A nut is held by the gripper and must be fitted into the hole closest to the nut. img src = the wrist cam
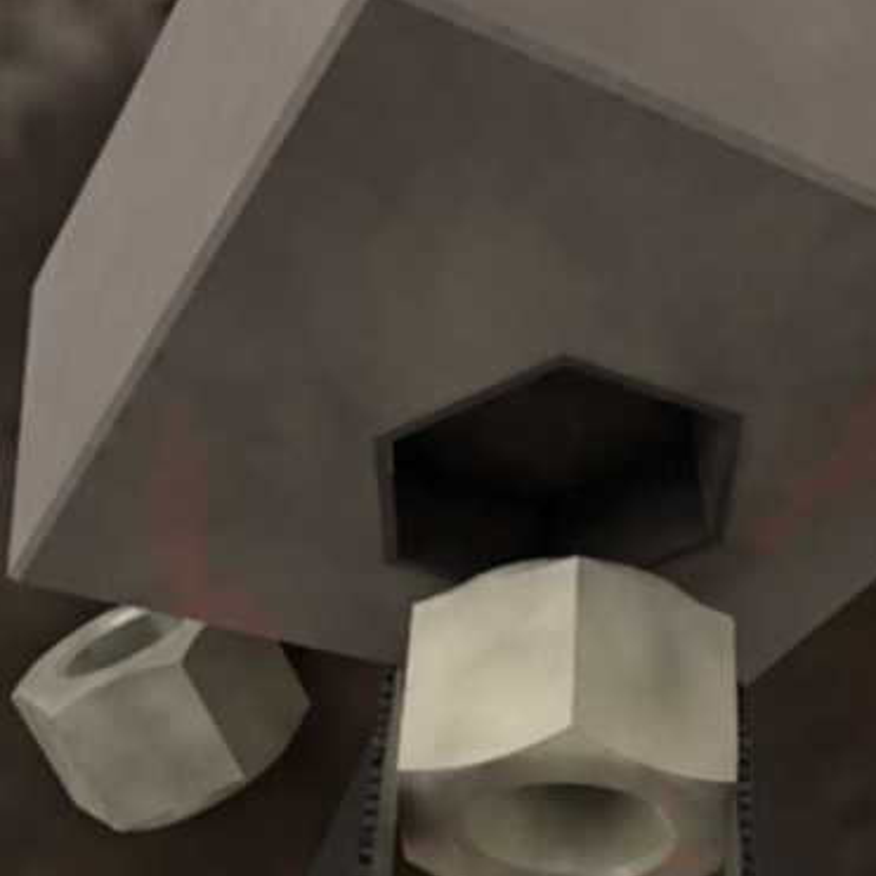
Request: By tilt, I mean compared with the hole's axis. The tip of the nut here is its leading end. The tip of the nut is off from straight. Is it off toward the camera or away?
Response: away

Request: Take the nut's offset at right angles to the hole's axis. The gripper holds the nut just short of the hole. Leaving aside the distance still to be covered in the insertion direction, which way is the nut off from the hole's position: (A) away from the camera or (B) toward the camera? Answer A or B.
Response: A

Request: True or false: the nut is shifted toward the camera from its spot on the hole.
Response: False

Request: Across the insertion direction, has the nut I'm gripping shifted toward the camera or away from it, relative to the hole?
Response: It has shifted away from the camera.

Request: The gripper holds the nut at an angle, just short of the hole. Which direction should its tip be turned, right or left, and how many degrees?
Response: Left, 8 degrees

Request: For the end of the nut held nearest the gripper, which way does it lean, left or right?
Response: left
